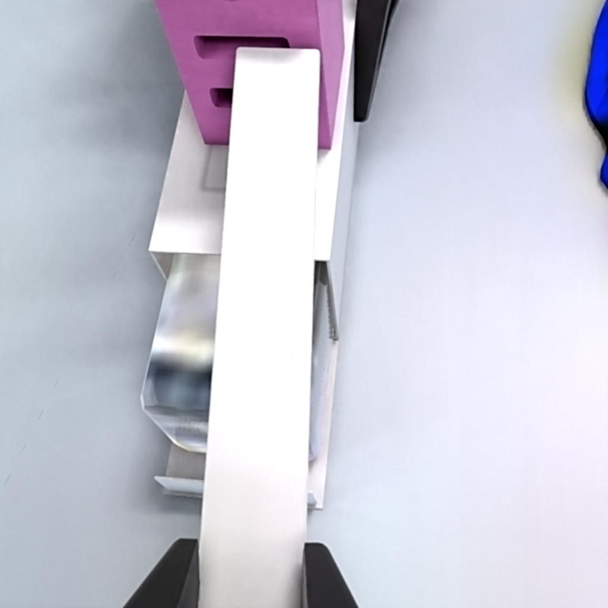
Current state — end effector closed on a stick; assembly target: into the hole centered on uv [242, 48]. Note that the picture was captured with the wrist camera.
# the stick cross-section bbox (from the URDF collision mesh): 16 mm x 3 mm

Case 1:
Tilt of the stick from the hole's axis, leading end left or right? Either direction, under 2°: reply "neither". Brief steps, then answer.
Leading end at [278, 52]
50 mm back along its center line: [265, 296]
If it were straight, that would be at [236, 282]
The difference has a component of 32.8 px right
At about 6.01 px/mm, that's 32.8 / 6.01 = 5.5 mm
Its tail end leans asin(5.5 / 50) = 6° that way, so its leading end points left
Answer: Left
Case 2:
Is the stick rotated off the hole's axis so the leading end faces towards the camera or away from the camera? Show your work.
If it were straight, the stick would be seen about 47° from end-on
It's seen about 52° from end-on
Its tail end leans 52 - 47 = 5° away from the camera, so its leading end points towards the camera
Answer: Towards
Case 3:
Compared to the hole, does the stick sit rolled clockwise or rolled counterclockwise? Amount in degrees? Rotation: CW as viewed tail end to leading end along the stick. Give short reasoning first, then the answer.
Across its leading end, its midline runs from [236, 51] to [320, 53]
Matched to the hole, that would run from [237, 54] to [319, 50]
So it's rolled about 6° clockwise
Answer: Clockwise, 6°
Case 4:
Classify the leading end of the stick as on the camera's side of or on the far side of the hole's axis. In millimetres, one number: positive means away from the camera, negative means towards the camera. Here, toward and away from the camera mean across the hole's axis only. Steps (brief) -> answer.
Leading end at [278, 52], hole at [242, 48]
Gap along the axis ≈ 3.7 mm
Pushed straight in, it lands at [281, 37]
Its miss has a component of 19.3 px towards the camera
Scale that way ≈ 3.69 px/mm
Offset = 19.3 / 3.69 = 5.2 mm
Answer: -5.2
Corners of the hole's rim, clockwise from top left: [191, 35], [288, 37], [291, 61], [199, 58]
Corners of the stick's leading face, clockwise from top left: [236, 45], [320, 48], [319, 58], [237, 56]
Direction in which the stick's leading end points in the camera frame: [0.03, -0.94, 0.33]
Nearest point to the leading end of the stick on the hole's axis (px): [239, 62]
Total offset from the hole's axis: 8.8 mm
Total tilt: 8°
